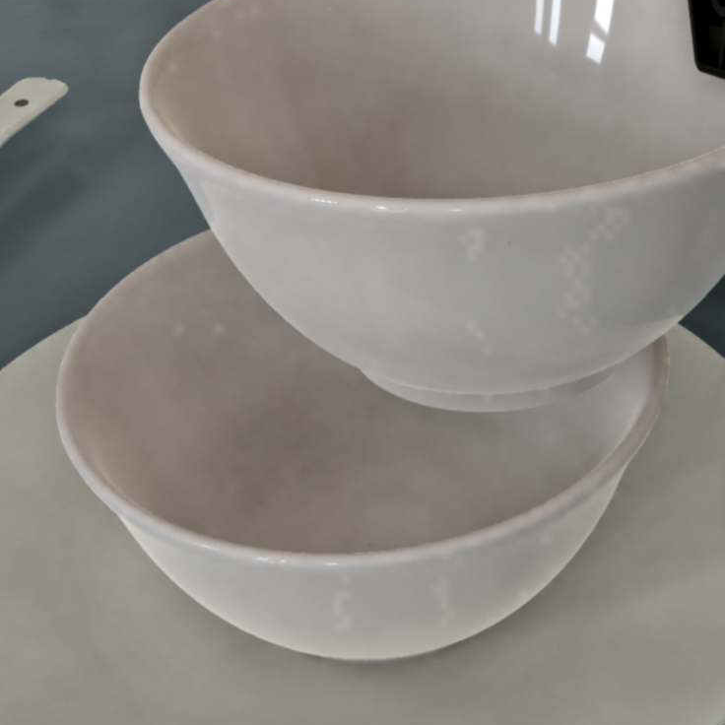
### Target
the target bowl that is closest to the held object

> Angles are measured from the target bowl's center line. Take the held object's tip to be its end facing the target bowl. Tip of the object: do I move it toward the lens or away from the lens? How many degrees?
Away from the lens, 5°
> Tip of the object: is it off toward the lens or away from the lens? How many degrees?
Toward the lens, 5°
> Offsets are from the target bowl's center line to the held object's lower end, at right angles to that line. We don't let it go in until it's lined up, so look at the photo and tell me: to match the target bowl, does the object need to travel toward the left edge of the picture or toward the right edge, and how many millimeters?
Toward the left edge, 24.4 mm
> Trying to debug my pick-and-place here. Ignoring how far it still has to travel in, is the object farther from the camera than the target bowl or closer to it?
Closer
